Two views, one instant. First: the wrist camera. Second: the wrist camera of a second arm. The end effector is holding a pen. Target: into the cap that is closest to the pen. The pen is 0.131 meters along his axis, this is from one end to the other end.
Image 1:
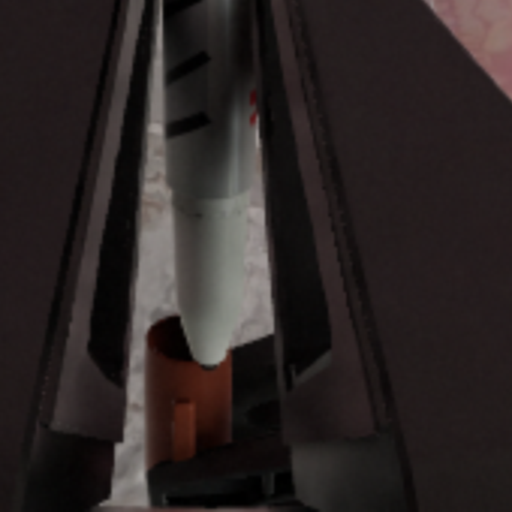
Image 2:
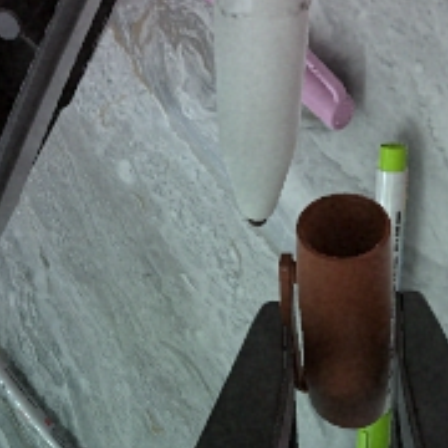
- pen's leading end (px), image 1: [209, 369]
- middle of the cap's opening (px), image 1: [187, 337]
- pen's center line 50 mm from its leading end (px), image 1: [210, 42]
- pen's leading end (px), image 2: [257, 223]
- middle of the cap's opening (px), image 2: [343, 225]
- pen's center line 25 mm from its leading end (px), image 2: [260, 29]
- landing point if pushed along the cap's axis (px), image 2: [259, 241]
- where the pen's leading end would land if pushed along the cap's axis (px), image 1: [208, 383]
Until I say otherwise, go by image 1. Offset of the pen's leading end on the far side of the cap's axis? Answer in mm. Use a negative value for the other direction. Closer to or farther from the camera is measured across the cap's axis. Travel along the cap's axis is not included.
-9
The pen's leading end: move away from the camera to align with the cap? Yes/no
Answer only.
yes
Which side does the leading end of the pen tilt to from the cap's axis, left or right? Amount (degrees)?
right, 0.3°
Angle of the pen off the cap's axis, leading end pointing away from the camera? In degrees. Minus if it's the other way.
-5.8
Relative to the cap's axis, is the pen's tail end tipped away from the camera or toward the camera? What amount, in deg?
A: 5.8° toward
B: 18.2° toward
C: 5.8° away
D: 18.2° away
C
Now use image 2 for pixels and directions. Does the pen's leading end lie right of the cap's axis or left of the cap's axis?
left
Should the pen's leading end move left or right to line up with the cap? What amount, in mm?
right, 9 mm
